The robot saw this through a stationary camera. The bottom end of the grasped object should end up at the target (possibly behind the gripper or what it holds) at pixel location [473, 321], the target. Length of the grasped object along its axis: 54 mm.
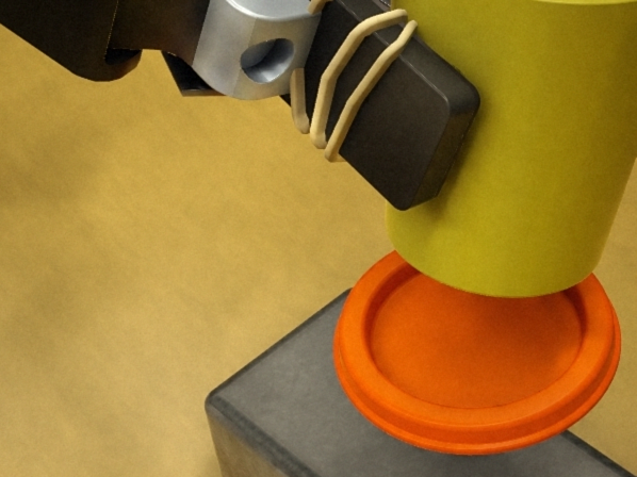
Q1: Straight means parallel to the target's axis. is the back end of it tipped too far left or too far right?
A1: right
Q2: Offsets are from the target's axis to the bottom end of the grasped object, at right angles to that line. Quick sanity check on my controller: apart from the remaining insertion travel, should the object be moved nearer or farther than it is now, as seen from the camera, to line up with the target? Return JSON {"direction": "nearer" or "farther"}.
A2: {"direction": "farther"}
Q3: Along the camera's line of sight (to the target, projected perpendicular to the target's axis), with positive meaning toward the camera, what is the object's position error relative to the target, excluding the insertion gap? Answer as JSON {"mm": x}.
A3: {"mm": 4}
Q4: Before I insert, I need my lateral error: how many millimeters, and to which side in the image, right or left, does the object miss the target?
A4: 4 mm, right
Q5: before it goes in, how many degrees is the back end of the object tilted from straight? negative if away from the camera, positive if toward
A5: -10.0°
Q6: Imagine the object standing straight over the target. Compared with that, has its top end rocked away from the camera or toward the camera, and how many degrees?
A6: Away from the camera, 10.0 degrees.
